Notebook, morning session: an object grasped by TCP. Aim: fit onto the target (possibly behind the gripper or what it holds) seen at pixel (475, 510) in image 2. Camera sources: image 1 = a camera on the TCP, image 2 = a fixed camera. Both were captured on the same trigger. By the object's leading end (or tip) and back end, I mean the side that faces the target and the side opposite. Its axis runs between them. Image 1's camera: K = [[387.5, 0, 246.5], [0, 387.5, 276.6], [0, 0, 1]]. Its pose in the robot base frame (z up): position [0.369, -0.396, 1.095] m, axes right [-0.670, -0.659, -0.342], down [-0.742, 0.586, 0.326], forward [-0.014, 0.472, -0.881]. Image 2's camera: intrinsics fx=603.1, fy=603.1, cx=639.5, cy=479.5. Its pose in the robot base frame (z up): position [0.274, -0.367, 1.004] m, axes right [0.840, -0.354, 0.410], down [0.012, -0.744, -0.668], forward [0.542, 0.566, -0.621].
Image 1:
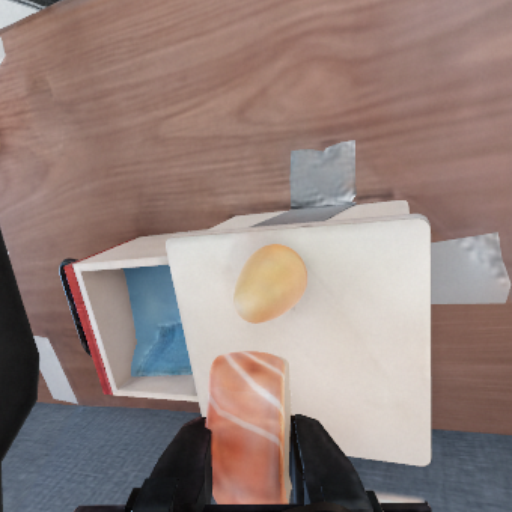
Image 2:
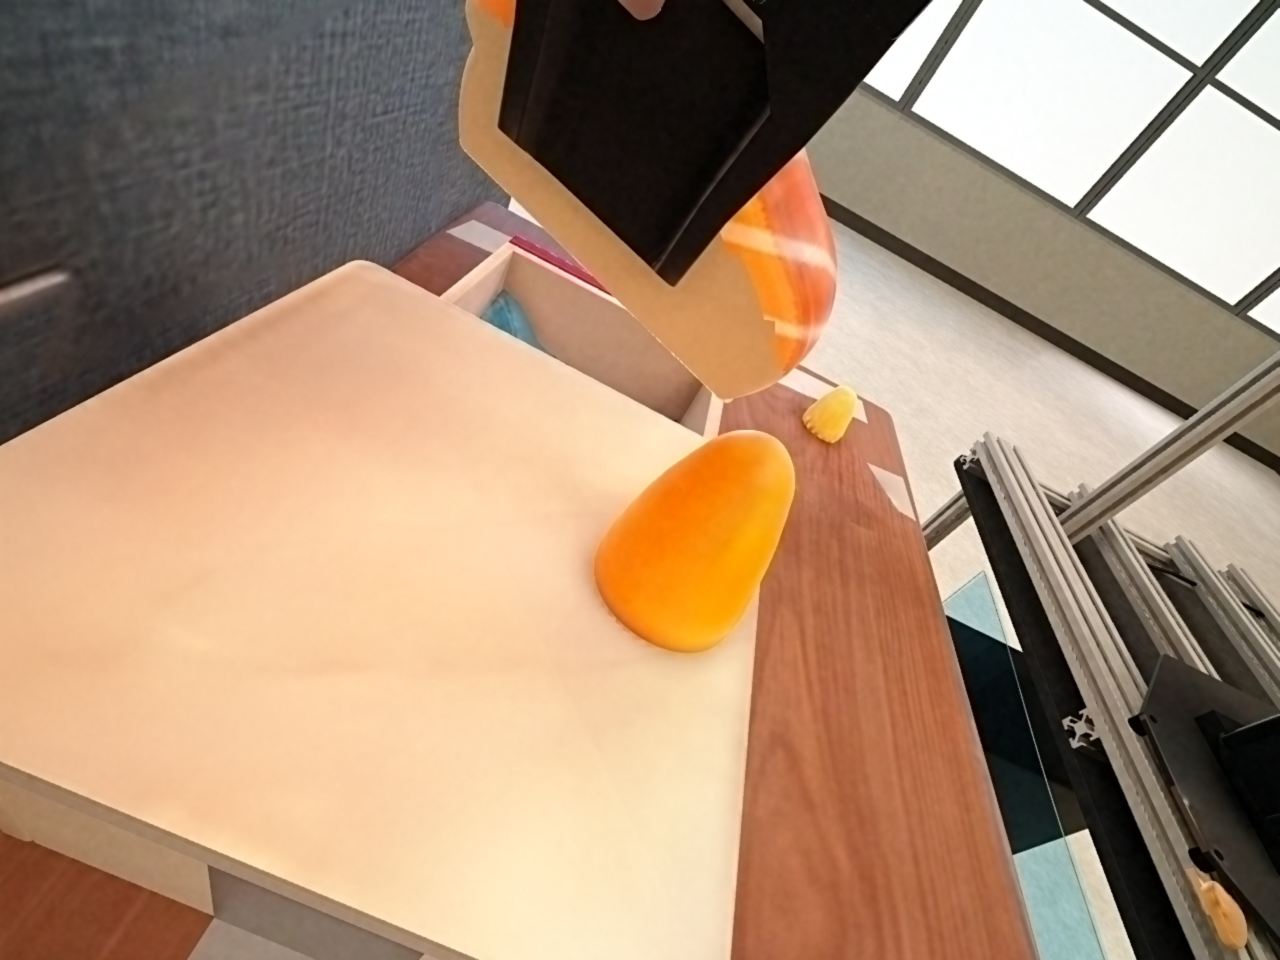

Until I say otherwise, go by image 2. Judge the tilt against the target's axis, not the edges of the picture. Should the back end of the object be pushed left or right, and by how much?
Left, 16°

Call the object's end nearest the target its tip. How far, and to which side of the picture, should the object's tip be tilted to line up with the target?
16° to the right

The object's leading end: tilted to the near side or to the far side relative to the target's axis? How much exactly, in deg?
10 deg to the far side

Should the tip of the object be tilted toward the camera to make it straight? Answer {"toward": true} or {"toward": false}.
{"toward": true}

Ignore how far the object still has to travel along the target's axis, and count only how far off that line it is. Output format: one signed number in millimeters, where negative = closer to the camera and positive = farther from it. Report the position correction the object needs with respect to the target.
2.9

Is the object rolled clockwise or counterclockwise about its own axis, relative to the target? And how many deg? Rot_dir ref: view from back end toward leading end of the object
1 deg clockwise
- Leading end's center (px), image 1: [257, 415]
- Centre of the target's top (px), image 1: [294, 350]
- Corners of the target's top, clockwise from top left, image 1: [161, 237], [431, 215], [433, 469], [205, 437]
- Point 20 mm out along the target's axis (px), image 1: [285, 369]
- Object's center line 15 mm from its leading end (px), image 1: [248, 429]
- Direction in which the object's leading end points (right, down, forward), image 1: [0.25, -0.02, 0.97]
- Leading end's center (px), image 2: [630, 249]
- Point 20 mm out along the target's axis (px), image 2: [499, 447]
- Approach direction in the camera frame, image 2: [-0.41, 0.67, 0.62]
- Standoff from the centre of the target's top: 69.0 mm
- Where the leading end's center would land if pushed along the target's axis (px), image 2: [505, 532]
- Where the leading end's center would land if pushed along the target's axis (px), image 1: [295, 338]

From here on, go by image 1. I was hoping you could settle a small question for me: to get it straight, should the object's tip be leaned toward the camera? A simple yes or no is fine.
Yes
